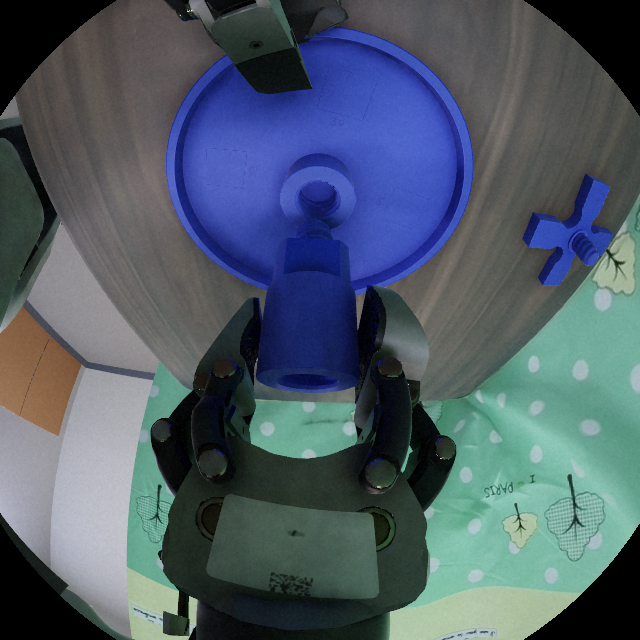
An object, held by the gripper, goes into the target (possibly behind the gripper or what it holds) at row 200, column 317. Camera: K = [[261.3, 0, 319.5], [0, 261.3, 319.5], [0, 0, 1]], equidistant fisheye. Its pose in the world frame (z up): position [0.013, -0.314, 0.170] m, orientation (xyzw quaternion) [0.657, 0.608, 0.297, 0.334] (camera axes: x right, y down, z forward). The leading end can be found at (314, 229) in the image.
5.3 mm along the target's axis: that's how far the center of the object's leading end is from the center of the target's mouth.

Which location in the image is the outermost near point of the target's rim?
(319, 180)

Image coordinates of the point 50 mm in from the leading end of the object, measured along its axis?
(310, 300)

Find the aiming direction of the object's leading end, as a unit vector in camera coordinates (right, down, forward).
[0.02, -0.88, 0.47]

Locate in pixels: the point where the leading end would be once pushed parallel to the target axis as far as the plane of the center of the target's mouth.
(314, 224)

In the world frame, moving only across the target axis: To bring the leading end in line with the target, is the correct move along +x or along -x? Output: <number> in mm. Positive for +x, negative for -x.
-16.7

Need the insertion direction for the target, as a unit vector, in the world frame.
[0.00, 0.00, -1.00]

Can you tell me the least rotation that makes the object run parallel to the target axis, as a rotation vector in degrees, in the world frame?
[-1, -9, 0]

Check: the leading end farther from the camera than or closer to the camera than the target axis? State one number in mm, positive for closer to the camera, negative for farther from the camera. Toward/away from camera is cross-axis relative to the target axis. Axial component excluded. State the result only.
-17.1

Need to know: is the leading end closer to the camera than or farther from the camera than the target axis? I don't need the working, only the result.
farther

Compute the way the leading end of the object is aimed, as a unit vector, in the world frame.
[-0.16, 0.02, -0.99]

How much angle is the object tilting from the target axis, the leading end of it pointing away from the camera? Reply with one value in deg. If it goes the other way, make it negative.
-9.2

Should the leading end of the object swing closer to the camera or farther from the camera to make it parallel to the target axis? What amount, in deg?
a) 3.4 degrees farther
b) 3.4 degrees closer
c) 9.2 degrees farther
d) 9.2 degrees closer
c

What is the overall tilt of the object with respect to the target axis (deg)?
9.2 degrees

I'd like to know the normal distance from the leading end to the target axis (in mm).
17.1 mm
